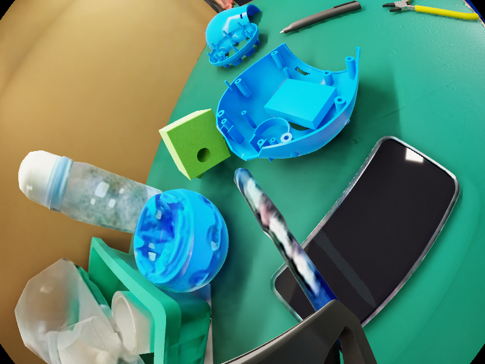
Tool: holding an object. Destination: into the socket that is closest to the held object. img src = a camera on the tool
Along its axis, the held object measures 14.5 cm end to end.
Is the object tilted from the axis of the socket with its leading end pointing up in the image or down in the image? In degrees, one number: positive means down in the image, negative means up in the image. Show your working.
Leading end at (238, 171)
50 mm back along its center line: (273, 223)
If it were straight, that would be at (289, 193)
The difference has a component of 34.6 px down in the image
At about 1.96 px/mm, that's 34.6 / 1.96 = 17.7 mm
Its tail end leans asin(17.7 / 50) = 21° that way, so its leading end points up in the image
Answer: -21
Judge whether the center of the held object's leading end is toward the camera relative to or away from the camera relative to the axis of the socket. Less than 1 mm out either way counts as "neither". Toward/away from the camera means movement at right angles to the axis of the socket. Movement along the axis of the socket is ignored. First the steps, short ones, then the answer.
Leading end at (238, 171), socket at (203, 155)
Gap along the axis ≈ 74.4 mm
Pushed straight in, it lands at (201, 155)
Its miss has a component of 2.1 px toward the camera
Scale that way ≈ 0.9 px/mm
Offset = 2.1 / 0.9 = 2.3 mm
Answer: Toward
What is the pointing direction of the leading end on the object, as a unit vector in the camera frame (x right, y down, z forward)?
[-0.38, -0.58, 0.72]
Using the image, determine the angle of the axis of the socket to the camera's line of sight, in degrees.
23 deg
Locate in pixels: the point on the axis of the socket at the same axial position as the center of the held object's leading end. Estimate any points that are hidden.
(241, 171)
